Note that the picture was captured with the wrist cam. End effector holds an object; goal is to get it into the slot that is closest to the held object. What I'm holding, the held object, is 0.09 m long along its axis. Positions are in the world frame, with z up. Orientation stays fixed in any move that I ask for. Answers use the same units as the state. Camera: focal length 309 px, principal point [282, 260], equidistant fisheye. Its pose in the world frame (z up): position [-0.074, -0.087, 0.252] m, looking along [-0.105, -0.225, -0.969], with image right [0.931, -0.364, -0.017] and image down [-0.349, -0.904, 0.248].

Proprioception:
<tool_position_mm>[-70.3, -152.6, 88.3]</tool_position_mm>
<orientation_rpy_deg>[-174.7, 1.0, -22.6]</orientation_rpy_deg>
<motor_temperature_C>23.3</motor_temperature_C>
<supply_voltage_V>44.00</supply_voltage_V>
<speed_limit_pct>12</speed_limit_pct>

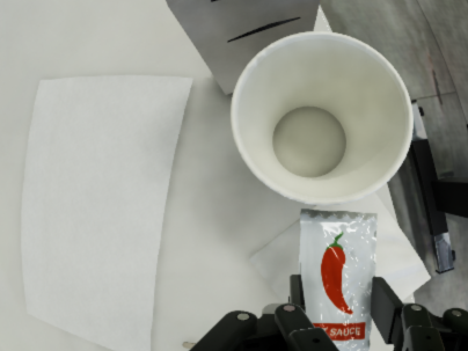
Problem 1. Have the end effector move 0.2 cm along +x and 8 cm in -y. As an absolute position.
[-68.3, -232.6, 88.3]
